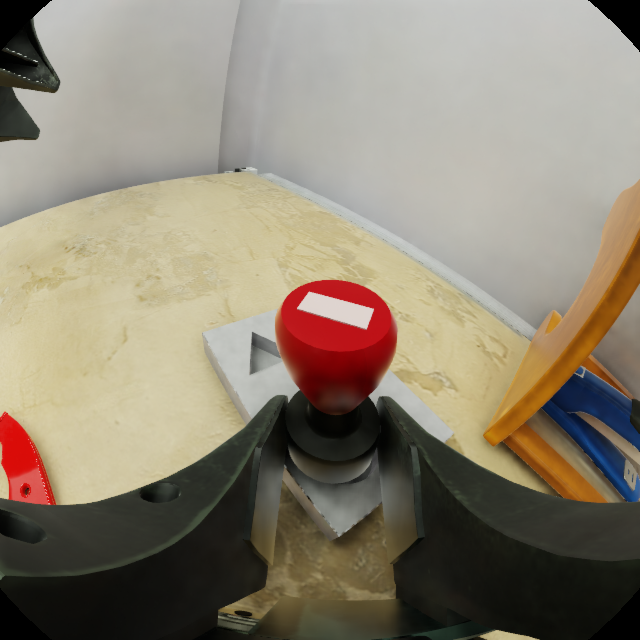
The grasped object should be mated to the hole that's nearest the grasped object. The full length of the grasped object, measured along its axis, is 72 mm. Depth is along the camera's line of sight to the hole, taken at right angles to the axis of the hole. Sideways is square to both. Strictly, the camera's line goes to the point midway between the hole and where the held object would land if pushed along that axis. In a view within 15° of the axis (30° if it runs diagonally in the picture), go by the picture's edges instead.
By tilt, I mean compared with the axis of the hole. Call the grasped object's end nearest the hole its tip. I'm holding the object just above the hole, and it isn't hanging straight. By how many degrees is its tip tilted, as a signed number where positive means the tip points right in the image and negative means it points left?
11°
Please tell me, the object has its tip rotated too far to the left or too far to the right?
Too far to the right.
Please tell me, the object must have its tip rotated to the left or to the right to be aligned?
To the left.
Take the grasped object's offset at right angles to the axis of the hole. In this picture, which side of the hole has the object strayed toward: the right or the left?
It has strayed toward the left.
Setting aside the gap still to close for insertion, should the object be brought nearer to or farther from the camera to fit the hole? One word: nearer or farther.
farther
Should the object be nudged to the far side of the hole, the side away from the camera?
Yes
